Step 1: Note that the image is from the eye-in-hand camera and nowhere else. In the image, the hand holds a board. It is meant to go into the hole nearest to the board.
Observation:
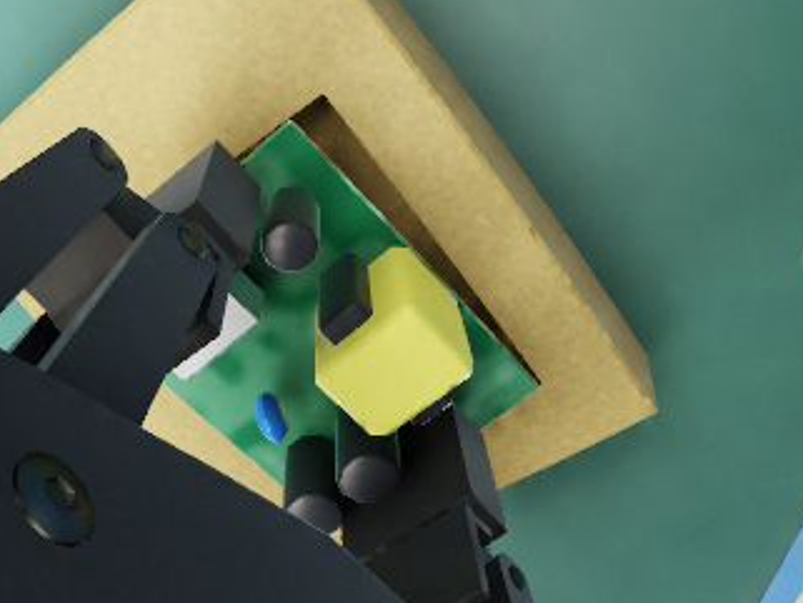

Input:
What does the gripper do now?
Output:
Tilt the board's rear end 10.3° to the left and 5.2° away from the viewer, pivoting on its leading end. Turn it 3.8° clockwise, as seen from its rear end. Shift the board 1 mm toward the viewer. Then guide it straight in.

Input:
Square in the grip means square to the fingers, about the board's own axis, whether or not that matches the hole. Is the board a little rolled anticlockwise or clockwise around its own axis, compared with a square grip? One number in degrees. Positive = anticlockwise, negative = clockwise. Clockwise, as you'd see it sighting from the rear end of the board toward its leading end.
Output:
2.9

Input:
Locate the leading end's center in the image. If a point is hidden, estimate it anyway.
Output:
(315, 346)

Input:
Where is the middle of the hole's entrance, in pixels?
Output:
(328, 314)

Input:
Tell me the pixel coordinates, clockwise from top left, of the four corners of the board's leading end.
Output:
(83, 304), (290, 118), (537, 382), (333, 524)

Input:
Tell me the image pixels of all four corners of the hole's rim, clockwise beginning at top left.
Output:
(118, 243), (323, 93), (542, 384), (332, 488)

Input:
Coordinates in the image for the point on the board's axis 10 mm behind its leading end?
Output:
(314, 389)

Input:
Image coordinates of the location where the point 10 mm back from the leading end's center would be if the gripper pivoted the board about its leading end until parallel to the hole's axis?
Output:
(297, 390)

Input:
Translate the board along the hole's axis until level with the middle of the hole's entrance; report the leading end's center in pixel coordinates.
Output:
(326, 317)

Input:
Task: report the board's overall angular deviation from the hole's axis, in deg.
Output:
11.5
